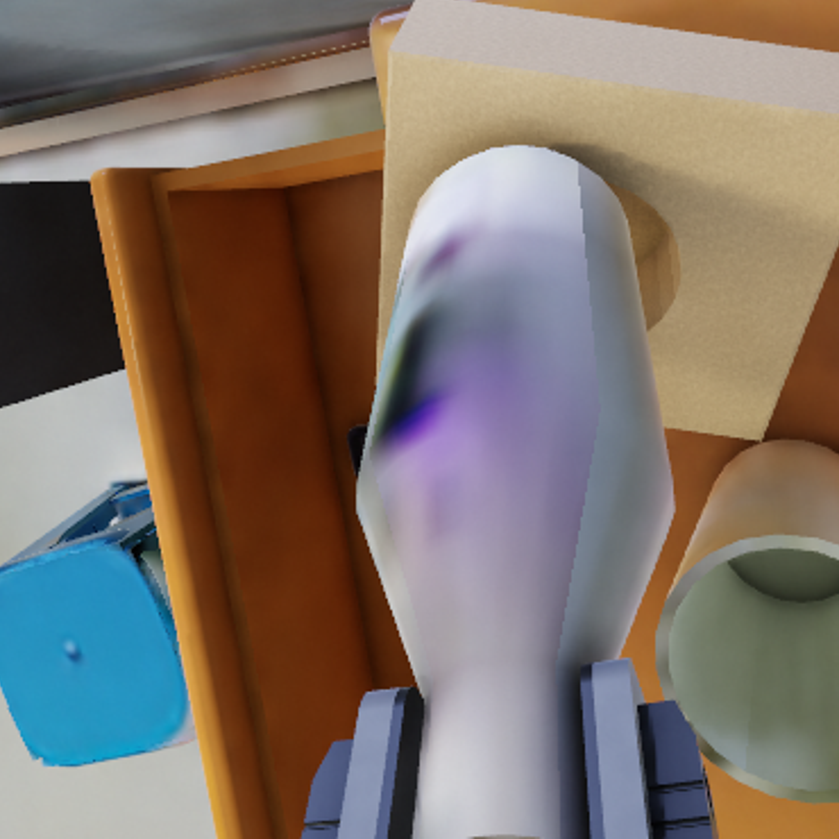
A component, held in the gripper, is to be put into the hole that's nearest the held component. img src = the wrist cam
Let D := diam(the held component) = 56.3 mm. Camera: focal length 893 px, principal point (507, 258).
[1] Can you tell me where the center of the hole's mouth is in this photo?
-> (571, 272)

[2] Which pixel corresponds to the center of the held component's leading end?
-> (519, 231)

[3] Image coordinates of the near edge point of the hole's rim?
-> (581, 177)

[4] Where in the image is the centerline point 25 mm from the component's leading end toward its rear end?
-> (518, 287)

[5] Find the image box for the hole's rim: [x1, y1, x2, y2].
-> [462, 176, 681, 355]

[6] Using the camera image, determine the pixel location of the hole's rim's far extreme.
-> (561, 355)

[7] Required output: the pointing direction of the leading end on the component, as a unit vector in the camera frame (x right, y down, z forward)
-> [0.02, -0.57, 0.82]

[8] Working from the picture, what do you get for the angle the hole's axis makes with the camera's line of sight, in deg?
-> 35

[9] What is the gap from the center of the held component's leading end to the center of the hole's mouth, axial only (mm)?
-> 5.2

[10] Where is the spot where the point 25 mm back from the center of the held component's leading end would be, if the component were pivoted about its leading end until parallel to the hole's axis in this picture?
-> (511, 287)

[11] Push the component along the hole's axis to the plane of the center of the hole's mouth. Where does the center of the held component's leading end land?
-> (521, 220)

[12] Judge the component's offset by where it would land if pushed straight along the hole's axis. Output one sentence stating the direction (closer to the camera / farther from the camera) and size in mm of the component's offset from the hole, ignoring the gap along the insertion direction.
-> The component is 15.3 mm closer to the camera.

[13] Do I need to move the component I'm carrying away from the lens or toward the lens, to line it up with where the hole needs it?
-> I need to move it away from the lens.

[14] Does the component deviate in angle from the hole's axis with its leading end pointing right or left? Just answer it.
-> Left

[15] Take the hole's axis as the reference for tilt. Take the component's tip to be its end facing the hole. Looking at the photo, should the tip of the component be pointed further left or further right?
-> It should be pointed further right.
